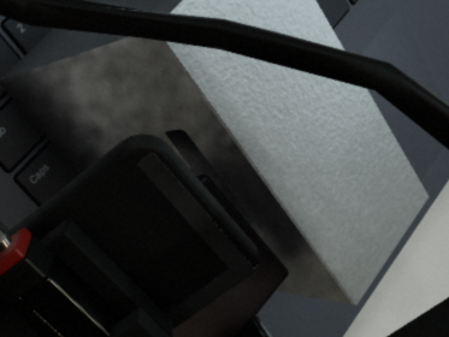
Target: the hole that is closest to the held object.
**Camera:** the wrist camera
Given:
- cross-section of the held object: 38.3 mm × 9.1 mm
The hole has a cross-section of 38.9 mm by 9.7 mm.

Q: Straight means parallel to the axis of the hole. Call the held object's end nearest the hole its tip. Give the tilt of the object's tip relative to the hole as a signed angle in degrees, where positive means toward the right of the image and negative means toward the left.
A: +2°
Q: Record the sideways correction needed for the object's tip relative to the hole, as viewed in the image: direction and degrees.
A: Left, 2°
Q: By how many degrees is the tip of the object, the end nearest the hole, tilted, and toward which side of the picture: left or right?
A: 2° to the right
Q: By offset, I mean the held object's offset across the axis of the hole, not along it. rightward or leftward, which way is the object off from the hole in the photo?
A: rightward
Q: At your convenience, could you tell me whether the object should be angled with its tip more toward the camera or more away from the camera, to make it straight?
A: Away
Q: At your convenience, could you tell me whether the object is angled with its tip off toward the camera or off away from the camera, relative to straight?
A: Toward
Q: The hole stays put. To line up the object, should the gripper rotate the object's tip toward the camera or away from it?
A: Rotate the tip 3° away from the camera.
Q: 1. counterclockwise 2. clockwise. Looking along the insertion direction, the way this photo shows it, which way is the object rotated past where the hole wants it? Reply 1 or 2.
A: 1
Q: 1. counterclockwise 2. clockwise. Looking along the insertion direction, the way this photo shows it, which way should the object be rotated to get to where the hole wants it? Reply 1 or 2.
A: 2
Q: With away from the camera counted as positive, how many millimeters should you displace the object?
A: -1.6 mm
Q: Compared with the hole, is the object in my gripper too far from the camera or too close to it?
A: It's too far from the camera.
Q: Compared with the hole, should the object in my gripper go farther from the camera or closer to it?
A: It should go closer to the camera.
